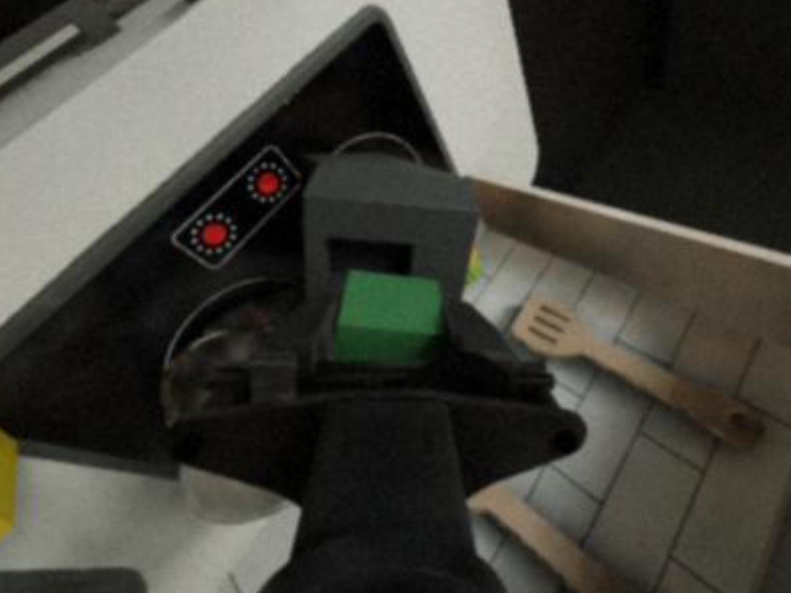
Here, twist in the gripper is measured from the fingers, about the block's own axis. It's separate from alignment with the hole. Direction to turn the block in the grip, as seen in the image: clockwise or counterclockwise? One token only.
counterclockwise
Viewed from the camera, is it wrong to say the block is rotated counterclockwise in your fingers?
Yes
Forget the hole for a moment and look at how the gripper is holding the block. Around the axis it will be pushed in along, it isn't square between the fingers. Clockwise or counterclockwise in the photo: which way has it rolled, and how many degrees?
clockwise, 6.5 degrees
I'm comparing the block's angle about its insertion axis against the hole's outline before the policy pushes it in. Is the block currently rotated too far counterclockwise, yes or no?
No.
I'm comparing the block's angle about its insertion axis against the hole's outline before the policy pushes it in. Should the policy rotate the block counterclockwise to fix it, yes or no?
Yes.
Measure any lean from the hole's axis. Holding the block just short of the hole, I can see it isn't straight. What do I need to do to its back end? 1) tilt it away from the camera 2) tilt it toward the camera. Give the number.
1
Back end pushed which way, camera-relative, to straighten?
Away from the camera.
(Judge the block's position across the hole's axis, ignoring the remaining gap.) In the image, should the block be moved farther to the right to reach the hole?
No
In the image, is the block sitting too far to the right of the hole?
Yes
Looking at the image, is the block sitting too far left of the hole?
No
